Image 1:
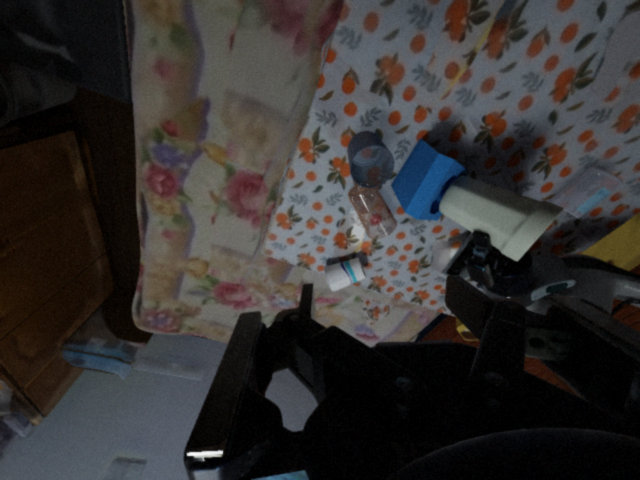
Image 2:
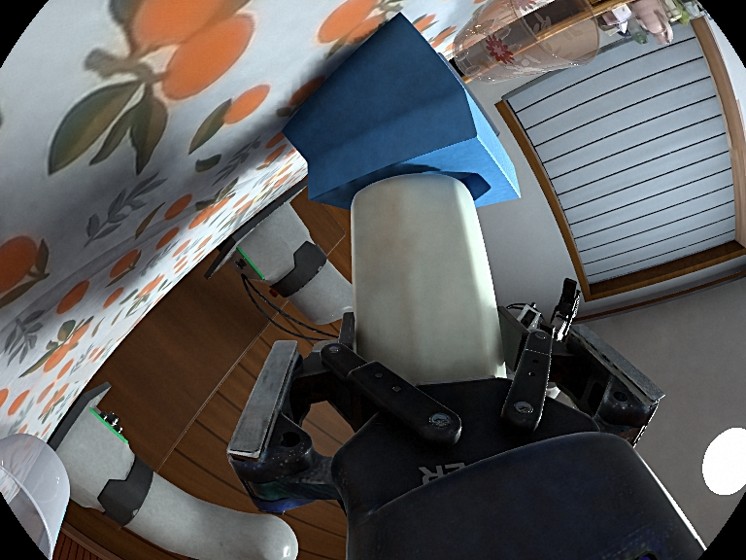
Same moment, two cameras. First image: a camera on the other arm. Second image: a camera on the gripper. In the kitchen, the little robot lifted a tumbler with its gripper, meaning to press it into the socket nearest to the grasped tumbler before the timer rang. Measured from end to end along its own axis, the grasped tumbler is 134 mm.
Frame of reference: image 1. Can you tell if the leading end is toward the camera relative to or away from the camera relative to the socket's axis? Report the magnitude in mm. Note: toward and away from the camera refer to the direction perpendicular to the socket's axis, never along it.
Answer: Away, 17.3 mm
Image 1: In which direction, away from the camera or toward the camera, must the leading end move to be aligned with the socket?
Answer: Toward
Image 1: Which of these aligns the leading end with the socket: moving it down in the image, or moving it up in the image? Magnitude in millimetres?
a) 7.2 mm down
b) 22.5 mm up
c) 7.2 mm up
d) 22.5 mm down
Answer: a
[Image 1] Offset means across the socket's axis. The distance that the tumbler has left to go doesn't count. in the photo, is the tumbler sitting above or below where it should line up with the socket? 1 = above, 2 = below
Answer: 1
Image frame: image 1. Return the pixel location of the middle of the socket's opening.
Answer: (443, 195)
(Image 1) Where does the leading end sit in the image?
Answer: (450, 193)
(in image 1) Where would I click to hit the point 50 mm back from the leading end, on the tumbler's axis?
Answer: (479, 207)
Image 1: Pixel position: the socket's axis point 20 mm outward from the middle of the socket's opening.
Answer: (455, 201)
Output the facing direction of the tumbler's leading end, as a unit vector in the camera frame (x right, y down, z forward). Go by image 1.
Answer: [-0.62, -0.55, 0.56]
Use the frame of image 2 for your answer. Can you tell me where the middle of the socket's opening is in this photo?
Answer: (432, 195)
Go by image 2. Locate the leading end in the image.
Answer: (409, 195)
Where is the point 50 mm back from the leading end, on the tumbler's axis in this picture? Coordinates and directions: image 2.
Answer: (420, 283)
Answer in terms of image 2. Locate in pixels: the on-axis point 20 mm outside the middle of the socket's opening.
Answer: (436, 226)
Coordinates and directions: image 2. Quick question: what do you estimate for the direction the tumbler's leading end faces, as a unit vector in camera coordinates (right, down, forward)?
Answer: [-0.10, -0.99, 0.07]
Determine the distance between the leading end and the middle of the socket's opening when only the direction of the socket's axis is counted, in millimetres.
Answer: 2.6 mm
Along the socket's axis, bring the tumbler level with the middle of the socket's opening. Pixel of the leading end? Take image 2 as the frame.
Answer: (408, 190)
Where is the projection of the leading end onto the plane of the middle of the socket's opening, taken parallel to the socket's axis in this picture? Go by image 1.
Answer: (449, 193)
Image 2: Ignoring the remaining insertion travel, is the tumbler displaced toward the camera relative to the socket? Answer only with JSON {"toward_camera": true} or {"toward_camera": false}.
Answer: {"toward_camera": true}
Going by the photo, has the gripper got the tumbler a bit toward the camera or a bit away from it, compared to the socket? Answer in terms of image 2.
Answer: A bit toward the camera, 12.9 mm.
